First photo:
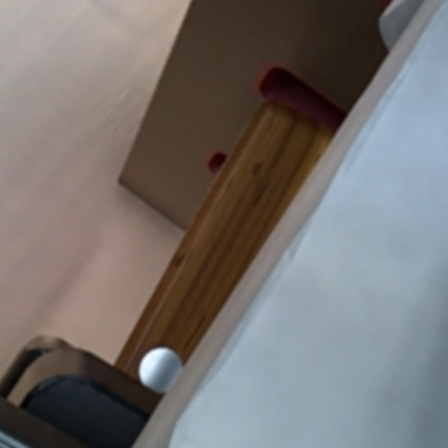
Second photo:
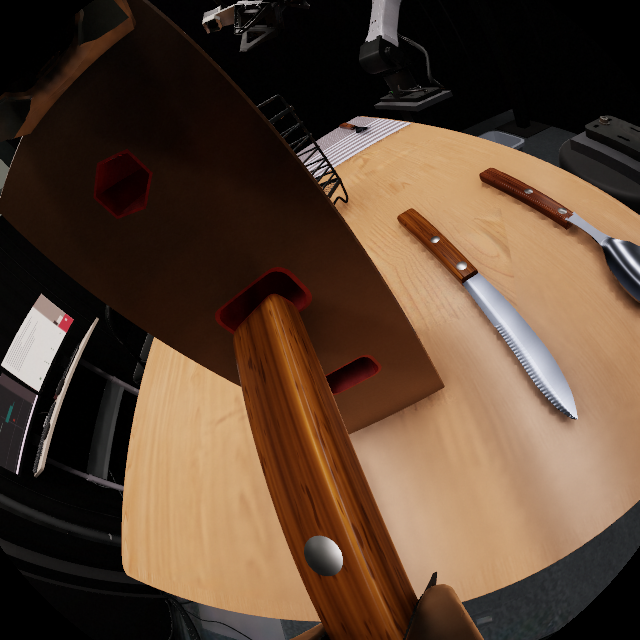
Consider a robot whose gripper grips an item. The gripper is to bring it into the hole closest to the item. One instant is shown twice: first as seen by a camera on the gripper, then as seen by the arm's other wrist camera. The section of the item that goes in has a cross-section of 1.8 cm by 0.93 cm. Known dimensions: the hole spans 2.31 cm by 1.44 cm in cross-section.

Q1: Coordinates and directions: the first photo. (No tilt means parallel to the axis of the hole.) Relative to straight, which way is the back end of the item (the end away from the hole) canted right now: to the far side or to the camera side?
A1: Far side
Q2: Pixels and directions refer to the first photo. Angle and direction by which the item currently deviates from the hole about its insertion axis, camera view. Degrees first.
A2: 7.0° counterclockwise
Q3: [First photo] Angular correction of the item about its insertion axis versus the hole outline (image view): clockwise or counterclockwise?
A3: clockwise
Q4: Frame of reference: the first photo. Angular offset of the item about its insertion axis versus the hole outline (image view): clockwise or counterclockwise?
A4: counterclockwise
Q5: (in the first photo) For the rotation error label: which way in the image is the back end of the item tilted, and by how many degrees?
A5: Right, 5.6°
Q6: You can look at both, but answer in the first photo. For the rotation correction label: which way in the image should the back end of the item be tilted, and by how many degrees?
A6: Left, 5.6°
